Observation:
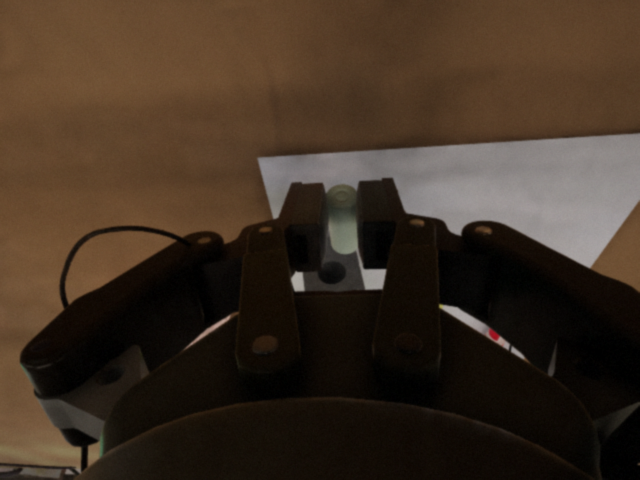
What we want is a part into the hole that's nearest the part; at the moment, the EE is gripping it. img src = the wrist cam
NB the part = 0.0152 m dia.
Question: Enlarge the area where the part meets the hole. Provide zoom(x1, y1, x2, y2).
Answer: zoom(240, 150, 420, 330)
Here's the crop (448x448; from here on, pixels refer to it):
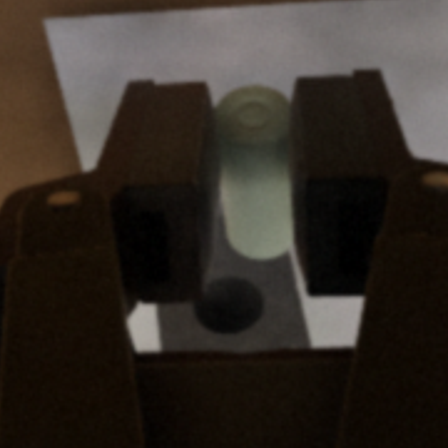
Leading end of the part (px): [262, 230]
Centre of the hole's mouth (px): [228, 304]
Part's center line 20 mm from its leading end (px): [257, 175]
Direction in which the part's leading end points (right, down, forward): [0.10, 0.55, 0.83]
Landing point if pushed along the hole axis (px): [266, 303]
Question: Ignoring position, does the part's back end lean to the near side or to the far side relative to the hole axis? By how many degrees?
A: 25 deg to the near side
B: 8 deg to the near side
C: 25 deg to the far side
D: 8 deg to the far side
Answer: B
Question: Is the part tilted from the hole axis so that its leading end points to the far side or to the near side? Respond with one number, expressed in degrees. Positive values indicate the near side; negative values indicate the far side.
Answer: -8
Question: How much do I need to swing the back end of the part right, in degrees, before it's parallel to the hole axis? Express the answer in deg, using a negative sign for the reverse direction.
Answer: 1
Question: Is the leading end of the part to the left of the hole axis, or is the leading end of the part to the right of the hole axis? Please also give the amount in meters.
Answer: 0.0090 m right
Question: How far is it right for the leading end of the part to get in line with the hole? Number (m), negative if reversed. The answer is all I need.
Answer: -0.0090
